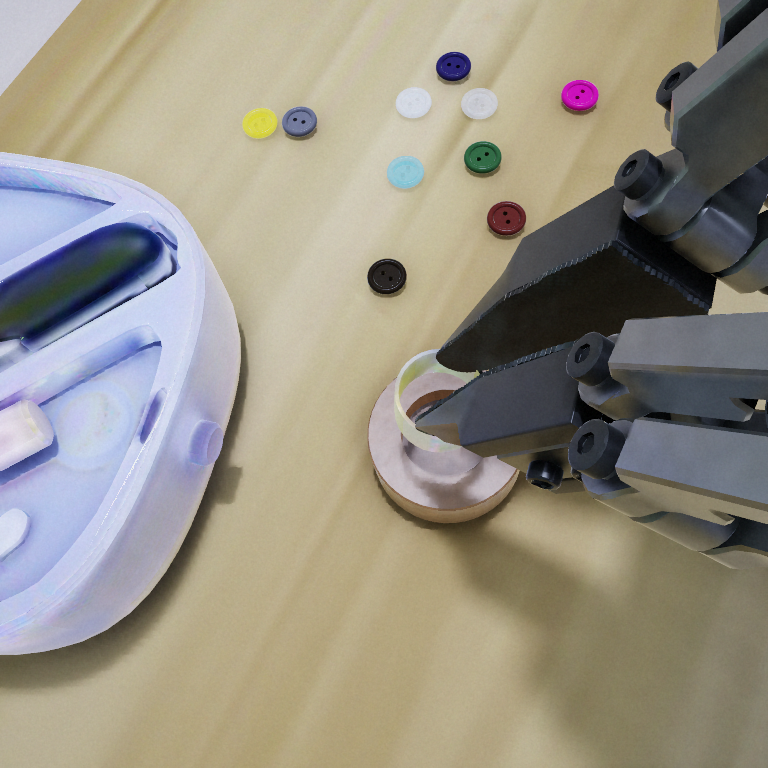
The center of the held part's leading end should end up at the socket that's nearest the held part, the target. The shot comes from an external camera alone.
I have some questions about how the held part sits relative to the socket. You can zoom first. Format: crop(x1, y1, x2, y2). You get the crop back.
crop(360, 300, 560, 500)
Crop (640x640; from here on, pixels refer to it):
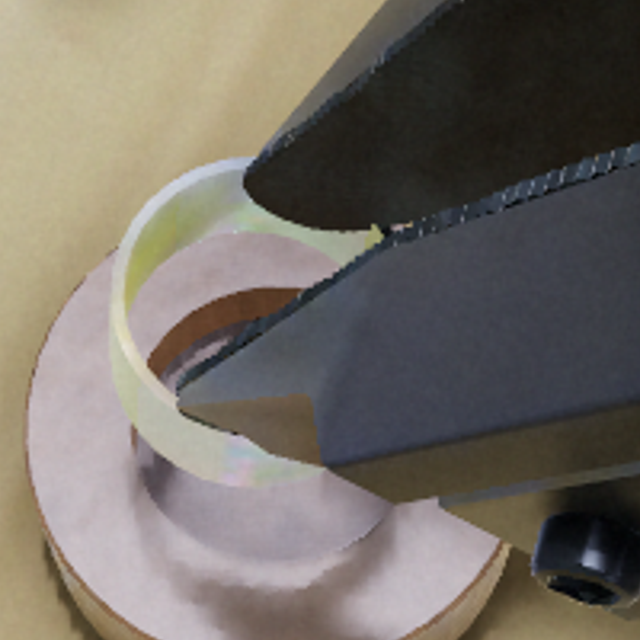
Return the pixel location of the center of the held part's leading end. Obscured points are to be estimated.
[252, 351]
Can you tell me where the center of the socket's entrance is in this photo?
[275, 421]
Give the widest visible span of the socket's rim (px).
292
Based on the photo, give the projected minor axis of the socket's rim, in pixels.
275
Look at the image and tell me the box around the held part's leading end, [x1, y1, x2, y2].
[110, 221, 394, 487]
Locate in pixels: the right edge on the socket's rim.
[422, 412]
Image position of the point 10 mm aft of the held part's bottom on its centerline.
[261, 298]
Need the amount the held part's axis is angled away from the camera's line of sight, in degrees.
20
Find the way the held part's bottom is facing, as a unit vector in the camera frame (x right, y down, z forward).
[0.01, 0.38, 0.93]
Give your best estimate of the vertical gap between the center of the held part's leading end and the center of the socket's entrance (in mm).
18.8
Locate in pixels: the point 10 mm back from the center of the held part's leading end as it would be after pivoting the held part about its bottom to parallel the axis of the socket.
[248, 298]
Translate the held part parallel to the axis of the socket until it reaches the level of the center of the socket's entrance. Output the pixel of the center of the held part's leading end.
[259, 437]
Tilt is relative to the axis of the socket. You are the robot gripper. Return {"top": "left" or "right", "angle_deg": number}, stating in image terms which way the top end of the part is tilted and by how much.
{"top": "right", "angle_deg": 5}
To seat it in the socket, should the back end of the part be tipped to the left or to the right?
left
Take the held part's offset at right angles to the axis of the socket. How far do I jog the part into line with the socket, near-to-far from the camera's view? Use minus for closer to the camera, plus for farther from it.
+1.2 mm
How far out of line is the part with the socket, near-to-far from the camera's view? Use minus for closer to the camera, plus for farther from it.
-1.2 mm
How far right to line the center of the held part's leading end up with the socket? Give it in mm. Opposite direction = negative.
1.3
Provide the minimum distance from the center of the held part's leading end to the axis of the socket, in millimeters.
1.7
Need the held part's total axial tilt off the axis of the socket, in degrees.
5
